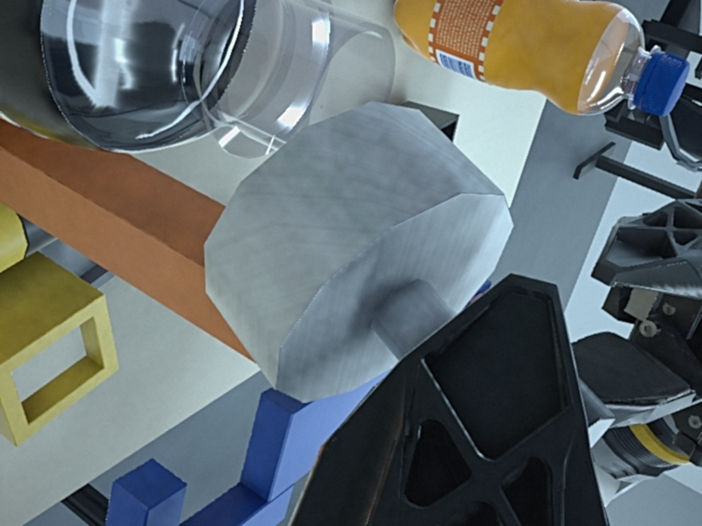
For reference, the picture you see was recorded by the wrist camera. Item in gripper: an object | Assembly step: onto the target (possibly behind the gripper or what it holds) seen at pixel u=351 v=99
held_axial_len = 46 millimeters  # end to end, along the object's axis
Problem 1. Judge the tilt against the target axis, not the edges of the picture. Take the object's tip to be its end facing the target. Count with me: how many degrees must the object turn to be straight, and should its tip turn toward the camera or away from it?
6.5 degrees, toward the camera.
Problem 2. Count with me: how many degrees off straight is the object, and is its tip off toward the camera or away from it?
6.5 degrees, away from the camera.
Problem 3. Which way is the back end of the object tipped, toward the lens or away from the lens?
Toward the lens
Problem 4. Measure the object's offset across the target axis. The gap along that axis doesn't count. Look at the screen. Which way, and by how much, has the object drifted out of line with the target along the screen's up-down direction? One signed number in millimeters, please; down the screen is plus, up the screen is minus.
+17 mm
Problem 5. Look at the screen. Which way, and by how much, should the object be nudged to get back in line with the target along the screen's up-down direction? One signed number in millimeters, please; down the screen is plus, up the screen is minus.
-17 mm
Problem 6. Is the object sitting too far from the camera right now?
No
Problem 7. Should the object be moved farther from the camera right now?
Yes
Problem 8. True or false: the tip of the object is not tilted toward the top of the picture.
False
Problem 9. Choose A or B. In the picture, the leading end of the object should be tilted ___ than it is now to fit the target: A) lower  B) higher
A
